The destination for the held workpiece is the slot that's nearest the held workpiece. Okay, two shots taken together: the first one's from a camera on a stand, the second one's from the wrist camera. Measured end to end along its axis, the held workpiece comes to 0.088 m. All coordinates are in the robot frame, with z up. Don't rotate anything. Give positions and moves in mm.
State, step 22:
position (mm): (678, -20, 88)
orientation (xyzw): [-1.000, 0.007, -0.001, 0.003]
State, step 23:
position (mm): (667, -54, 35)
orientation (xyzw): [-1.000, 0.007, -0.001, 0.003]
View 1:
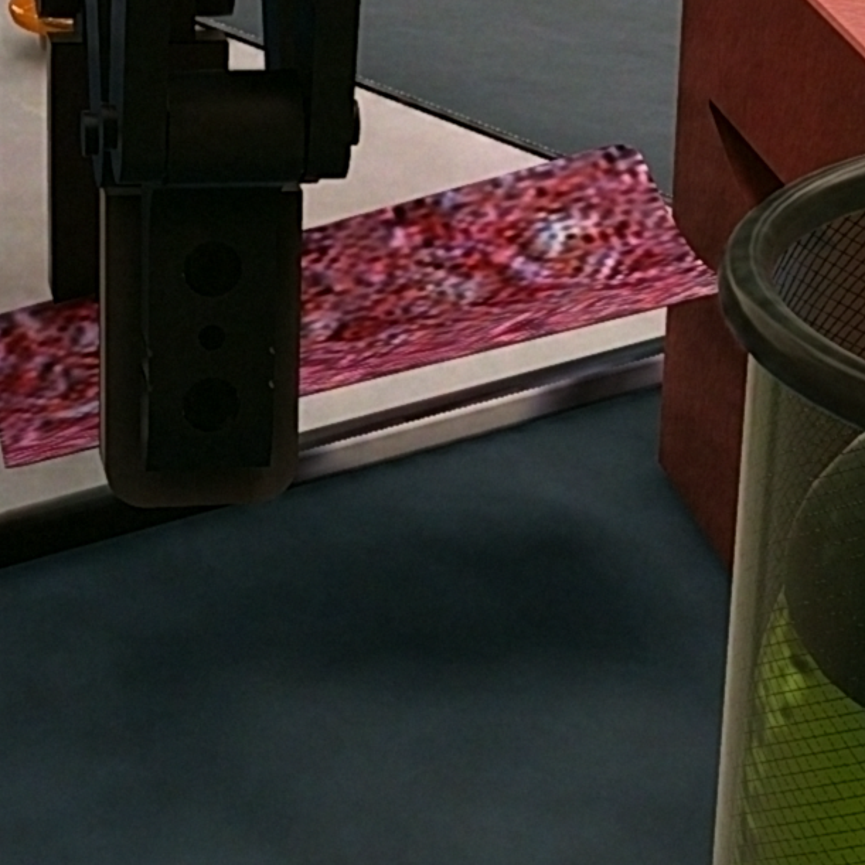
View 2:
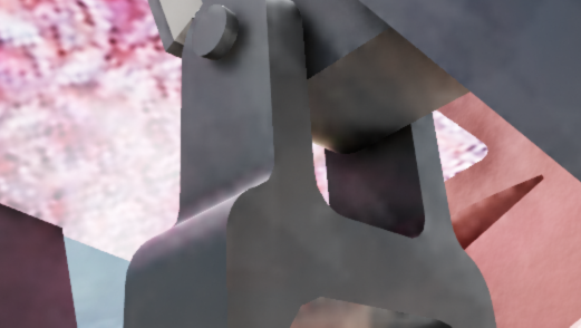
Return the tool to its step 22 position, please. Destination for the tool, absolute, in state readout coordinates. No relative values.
(678, -20, 88)

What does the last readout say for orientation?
[-1.000, 0.007, -0.001, 0.003]
